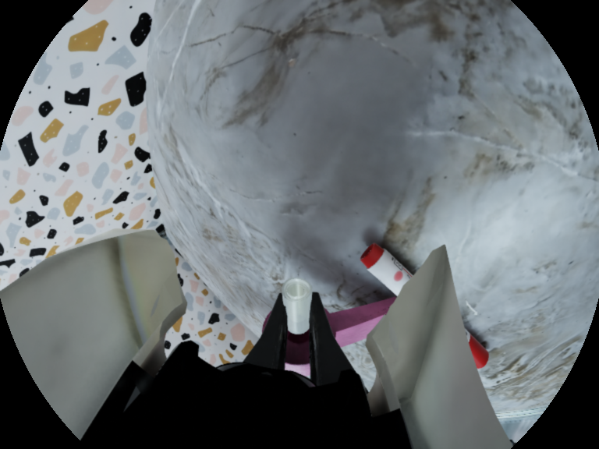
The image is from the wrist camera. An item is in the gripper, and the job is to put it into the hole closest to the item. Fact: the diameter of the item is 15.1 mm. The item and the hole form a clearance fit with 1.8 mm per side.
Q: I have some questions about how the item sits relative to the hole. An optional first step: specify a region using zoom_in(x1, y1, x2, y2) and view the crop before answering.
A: zoom_in(240, 280, 340, 380)
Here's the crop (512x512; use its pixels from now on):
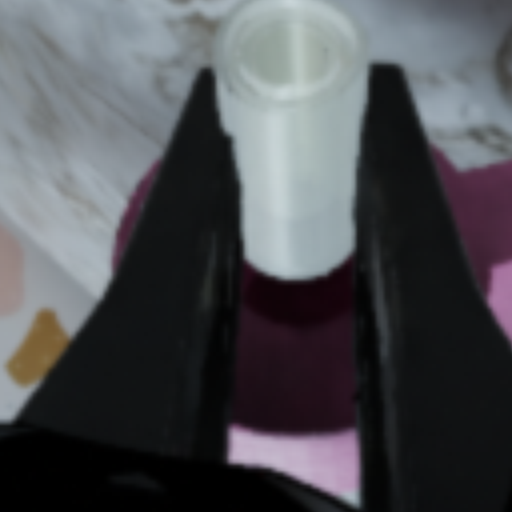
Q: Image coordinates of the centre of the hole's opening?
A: (300, 257)
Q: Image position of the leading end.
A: (296, 224)
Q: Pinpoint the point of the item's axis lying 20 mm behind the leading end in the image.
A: (292, 137)
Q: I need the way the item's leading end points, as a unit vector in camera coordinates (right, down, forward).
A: [0.01, 0.82, 0.58]
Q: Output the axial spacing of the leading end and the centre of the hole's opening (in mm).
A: 7.2
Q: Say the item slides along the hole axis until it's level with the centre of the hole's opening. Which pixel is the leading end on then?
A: (298, 246)
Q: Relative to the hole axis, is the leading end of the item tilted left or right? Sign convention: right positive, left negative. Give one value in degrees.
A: -1.5
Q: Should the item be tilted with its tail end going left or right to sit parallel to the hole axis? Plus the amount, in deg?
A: 1.5° left
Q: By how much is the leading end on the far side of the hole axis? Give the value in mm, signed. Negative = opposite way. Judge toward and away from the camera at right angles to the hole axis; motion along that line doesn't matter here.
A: 1.5
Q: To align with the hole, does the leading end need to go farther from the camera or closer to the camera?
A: closer
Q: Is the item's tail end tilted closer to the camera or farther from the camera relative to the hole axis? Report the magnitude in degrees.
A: 4.6° farther
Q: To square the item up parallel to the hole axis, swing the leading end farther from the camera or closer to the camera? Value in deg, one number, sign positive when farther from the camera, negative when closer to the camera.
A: 4.6
